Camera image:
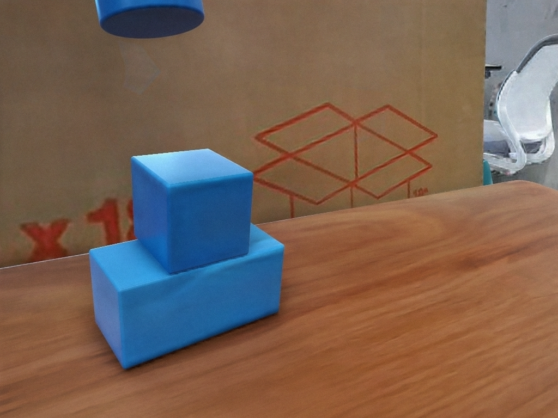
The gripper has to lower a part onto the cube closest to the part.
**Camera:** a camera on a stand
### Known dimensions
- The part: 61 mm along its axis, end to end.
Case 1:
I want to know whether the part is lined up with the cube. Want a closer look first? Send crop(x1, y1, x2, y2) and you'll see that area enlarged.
crop(70, 0, 410, 340)
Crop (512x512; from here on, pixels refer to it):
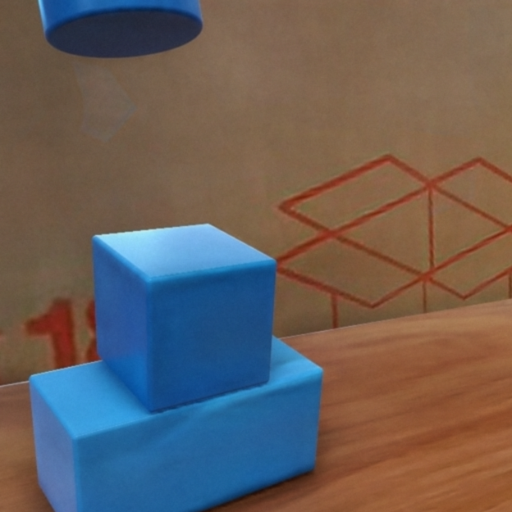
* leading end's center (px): (126, 36)
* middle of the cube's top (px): (182, 247)
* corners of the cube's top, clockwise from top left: (89, 234), (210, 222), (279, 260), (147, 279)
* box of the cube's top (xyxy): [89, 222, 279, 279]
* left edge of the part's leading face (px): (46, 43)
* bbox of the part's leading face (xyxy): [45, 9, 203, 59]
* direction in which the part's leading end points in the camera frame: [0.14, 0.98, 0.11]
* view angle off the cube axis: 72.4°
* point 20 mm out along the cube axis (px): (183, 151)
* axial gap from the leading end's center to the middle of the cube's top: 40.6 mm
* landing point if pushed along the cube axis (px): (131, 238)

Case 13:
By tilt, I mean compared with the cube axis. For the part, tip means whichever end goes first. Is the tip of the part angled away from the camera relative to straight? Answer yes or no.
no

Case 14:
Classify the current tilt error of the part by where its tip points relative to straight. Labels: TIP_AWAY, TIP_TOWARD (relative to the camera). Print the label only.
TIP_TOWARD

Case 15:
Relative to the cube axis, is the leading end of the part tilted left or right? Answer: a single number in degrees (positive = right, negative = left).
9.1

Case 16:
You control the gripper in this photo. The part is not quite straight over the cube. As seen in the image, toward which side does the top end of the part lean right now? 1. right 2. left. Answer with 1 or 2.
2

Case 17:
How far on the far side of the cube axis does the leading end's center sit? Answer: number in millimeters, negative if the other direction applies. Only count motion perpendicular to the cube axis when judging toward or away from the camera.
5.9

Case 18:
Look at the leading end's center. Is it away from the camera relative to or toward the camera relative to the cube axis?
away
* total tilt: 20.7°
